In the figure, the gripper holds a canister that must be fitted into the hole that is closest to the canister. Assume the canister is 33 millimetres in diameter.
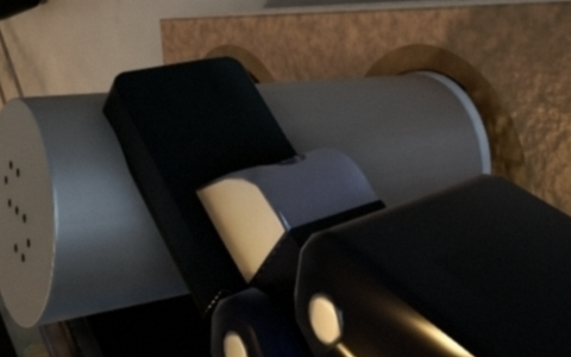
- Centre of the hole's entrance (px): (428, 163)
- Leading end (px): (430, 155)
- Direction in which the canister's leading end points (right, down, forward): [0.80, 0.01, 0.60]
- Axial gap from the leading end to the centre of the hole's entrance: 3.5 mm
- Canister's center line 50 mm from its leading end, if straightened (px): (218, 216)
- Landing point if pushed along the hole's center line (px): (442, 152)
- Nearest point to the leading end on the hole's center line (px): (416, 166)

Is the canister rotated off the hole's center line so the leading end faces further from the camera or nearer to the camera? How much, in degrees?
Nearer, 3 degrees

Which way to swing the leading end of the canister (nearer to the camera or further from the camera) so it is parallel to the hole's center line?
Further

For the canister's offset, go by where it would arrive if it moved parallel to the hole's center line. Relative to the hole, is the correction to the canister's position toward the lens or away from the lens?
Away from the lens

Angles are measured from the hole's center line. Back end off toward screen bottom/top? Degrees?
Toward screen top, 6°

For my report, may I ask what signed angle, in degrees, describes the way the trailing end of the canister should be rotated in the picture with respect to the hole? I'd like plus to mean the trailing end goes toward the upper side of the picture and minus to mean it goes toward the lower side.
-6°
